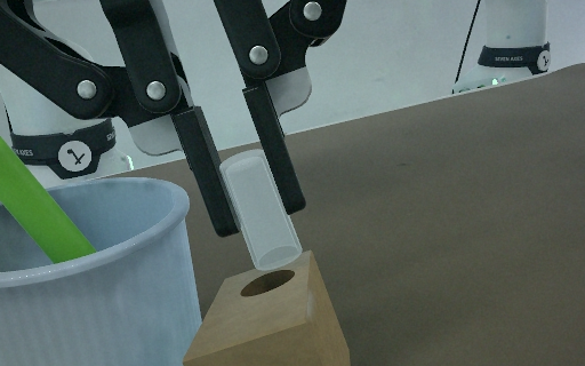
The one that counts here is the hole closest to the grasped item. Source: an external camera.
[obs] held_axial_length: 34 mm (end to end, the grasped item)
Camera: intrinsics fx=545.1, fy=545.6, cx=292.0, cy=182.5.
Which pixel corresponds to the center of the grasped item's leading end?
(278, 256)

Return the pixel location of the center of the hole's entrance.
(267, 282)

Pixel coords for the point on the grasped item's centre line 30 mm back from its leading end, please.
(246, 171)

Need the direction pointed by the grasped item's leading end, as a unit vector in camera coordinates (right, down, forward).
[0.31, 0.90, 0.31]

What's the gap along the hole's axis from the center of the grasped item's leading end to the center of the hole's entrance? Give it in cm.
0.4 cm

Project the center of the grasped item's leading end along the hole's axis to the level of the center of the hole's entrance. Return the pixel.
(282, 269)

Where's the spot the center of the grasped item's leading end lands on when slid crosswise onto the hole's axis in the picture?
(262, 269)

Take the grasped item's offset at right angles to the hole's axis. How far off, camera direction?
7 mm too far from the camera.

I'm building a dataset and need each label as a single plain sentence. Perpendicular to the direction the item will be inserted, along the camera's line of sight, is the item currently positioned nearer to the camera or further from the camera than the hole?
It is positioned further from the camera.

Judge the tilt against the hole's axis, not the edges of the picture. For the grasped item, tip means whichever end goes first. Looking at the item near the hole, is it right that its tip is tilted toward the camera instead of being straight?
No

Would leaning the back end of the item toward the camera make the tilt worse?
Yes

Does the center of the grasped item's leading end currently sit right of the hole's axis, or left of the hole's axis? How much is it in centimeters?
Right, 0.6 cm
